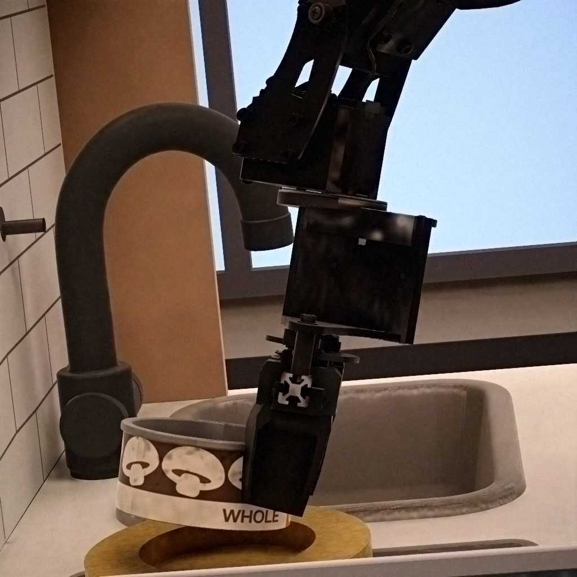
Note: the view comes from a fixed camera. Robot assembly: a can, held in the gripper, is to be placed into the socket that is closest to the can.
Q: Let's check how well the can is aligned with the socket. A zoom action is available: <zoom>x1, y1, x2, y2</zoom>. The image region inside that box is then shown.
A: <zoom>30, 227, 380, 577</zoom>
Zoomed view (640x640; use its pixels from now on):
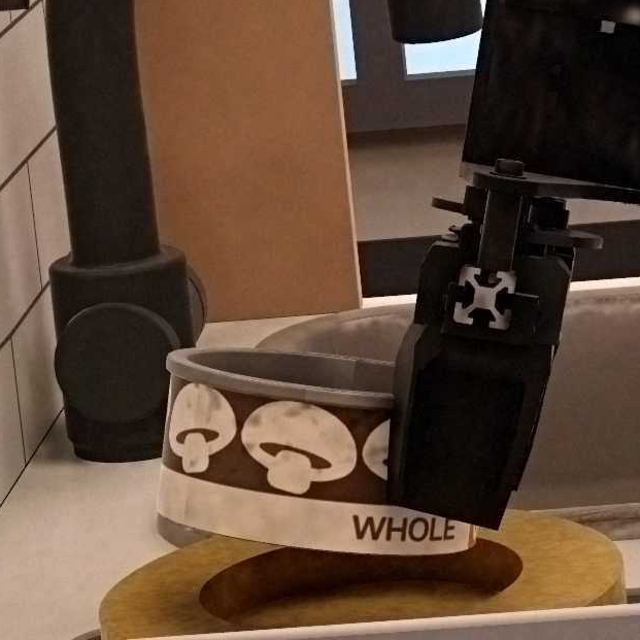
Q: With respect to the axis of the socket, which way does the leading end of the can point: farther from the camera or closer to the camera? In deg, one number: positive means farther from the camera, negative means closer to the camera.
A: -7
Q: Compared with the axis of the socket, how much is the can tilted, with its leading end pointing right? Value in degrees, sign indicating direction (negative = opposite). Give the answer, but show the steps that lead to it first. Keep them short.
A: Leading end at (316, 526)
30 mm back along its center line: (333, 376)
If it were straight, that would be at (300, 379)
The difference has a component of 32.3 px right
At about 5.09 px/mm, that's 32.3 / 5.09 = 6.3 mm
Its top leans asin(6.3 / 30) = 12° that way, so its leading end points left
=> -12
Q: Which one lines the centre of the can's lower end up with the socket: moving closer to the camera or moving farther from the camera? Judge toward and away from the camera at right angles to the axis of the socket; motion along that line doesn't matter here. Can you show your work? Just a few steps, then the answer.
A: Leading end at (316, 526), socket at (360, 579)
Gap along the axis ≈ 13.8 mm
Pushed straight in, it lands at (322, 593)
Its miss has a component of 9.7 px closer to the camera
Scale that way ≈ 1.46 px/mm
Offset = 9.7 / 1.46 = 6.6 mm
=> farther
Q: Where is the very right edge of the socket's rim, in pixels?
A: (522, 562)
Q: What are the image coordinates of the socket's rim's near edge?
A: (366, 628)
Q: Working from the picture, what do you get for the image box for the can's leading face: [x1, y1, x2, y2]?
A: [156, 498, 474, 556]
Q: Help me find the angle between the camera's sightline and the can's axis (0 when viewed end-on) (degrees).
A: 82 degrees
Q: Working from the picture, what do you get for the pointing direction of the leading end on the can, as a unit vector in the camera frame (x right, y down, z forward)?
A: [-0.11, 0.99, 0.04]
